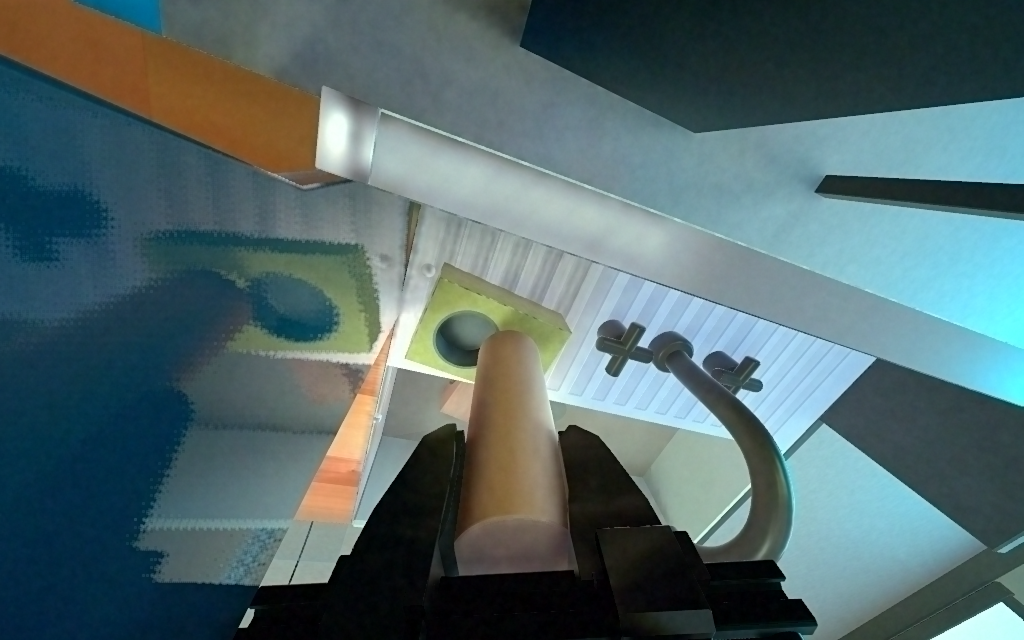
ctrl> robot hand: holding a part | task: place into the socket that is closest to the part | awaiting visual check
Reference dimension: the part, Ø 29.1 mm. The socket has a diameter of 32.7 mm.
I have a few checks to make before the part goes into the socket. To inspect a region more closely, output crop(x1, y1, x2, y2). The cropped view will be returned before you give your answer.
crop(310, 240, 690, 620)
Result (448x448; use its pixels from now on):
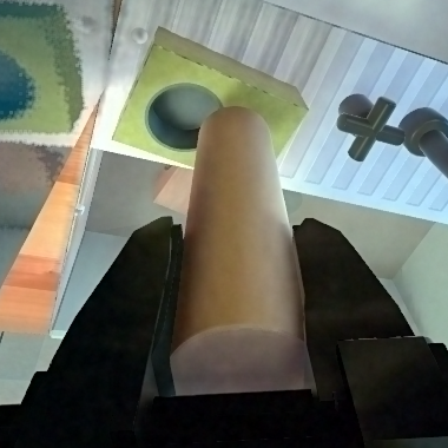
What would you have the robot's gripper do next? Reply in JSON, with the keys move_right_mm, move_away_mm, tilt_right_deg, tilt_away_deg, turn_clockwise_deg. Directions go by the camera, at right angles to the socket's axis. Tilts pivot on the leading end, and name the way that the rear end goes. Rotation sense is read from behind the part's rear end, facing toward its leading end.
{"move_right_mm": -20.1, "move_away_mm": -0.2, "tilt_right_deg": 4, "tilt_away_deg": 4, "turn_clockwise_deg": 0}
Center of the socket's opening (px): [185, 119]
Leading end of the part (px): [234, 138]
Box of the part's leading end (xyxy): [198, 106, 270, 168]
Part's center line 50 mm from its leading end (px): [237, 227]
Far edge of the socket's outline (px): [188, 149]
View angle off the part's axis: 30.1°
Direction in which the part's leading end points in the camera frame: [-0.03, -0.40, 0.92]
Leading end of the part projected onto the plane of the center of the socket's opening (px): [230, 116]
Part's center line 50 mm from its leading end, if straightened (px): [251, 235]
